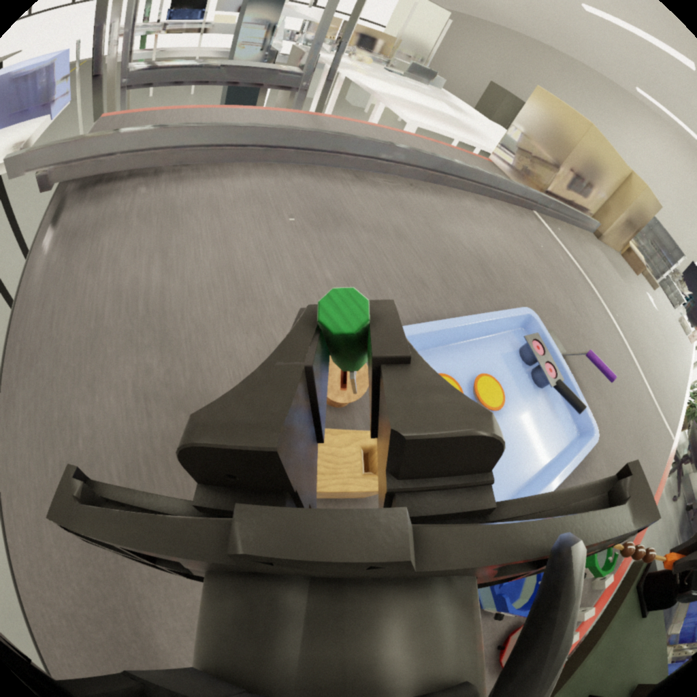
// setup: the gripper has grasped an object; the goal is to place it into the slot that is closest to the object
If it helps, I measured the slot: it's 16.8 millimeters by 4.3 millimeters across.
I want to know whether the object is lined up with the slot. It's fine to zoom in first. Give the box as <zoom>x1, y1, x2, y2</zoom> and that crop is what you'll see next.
<zoom>290, 340, 390, 440</zoom>
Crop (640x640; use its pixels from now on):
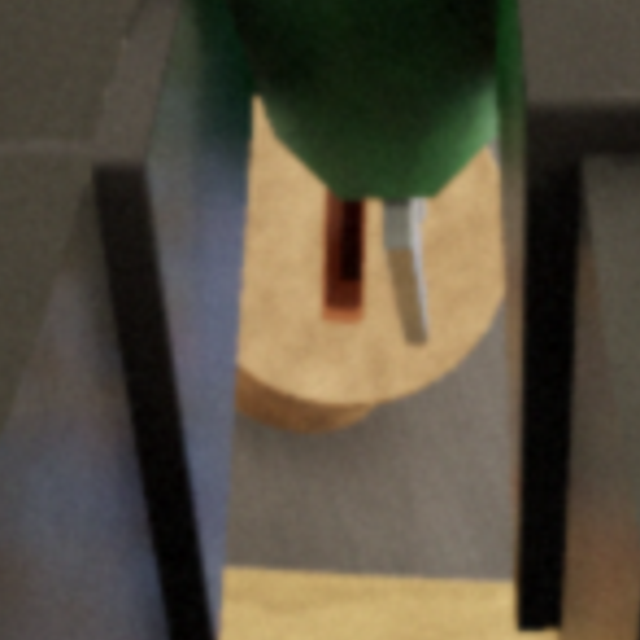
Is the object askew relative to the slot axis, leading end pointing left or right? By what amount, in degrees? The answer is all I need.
right, 1°
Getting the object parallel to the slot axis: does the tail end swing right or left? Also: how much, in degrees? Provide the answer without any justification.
right, 1°
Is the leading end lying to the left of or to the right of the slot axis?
right
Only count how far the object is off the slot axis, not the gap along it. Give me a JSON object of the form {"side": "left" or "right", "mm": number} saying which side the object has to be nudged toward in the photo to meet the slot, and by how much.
{"side": "left", "mm": 9}
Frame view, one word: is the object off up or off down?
down
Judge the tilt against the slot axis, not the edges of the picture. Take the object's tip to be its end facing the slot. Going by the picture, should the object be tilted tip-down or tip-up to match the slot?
tip-up
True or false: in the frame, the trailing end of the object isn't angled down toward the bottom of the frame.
True
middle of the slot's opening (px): (344, 239)
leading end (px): (415, 274)
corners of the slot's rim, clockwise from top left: (328, 168), (364, 169), (360, 310), (324, 309)
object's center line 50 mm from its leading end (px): (398, 164)
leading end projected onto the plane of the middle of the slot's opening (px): (418, 253)
